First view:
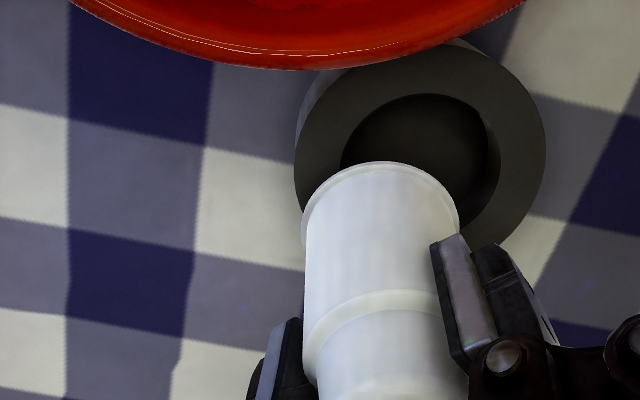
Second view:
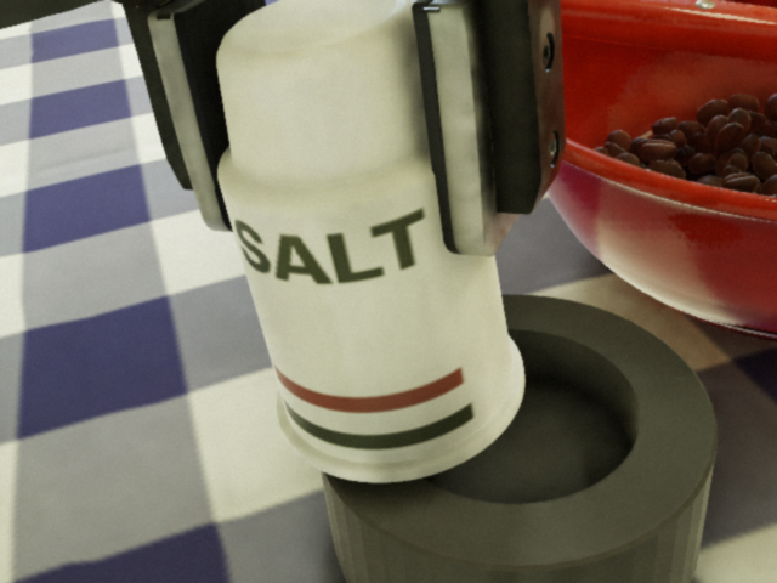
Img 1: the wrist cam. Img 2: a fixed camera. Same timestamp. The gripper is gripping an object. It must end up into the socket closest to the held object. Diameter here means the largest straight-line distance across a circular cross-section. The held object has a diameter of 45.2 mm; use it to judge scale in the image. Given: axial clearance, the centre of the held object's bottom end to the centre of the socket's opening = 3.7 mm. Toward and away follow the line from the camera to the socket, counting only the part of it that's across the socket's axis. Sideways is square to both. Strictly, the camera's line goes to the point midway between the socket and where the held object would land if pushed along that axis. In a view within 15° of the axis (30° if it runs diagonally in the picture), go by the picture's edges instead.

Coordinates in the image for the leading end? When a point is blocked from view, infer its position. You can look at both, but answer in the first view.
(378, 229)
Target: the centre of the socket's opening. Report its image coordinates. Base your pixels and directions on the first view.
(419, 172)
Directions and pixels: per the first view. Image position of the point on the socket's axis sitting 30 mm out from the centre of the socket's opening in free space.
(442, 222)
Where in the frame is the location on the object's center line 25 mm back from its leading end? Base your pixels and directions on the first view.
(385, 283)
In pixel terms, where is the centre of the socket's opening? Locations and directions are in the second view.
(510, 407)
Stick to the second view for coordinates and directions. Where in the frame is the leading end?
(401, 393)
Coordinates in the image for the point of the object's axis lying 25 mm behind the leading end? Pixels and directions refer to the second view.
(375, 282)
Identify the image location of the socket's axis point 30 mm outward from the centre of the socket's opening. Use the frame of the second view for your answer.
(508, 271)
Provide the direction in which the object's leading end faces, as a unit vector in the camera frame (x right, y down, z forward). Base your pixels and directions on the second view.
[0.18, 0.80, 0.57]
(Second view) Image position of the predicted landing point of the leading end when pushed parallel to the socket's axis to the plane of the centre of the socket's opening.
(402, 408)
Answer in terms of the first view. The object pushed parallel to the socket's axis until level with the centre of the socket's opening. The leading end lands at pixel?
(377, 223)
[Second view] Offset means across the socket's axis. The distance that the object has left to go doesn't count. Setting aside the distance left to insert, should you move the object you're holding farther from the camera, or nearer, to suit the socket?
Nearer
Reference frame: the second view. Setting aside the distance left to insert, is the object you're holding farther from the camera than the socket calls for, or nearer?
Farther
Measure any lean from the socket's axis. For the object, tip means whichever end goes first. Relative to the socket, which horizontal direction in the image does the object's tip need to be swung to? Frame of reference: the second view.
Left
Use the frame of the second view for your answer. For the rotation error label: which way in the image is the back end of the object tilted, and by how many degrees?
Left, 5°
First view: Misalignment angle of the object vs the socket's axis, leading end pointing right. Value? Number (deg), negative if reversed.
4
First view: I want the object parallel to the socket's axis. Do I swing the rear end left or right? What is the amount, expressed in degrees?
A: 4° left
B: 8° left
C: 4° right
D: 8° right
C
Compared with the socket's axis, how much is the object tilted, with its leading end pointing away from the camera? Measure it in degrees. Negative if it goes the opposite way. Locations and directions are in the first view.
-4
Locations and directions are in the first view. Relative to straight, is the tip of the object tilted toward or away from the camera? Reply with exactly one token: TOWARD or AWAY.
TOWARD
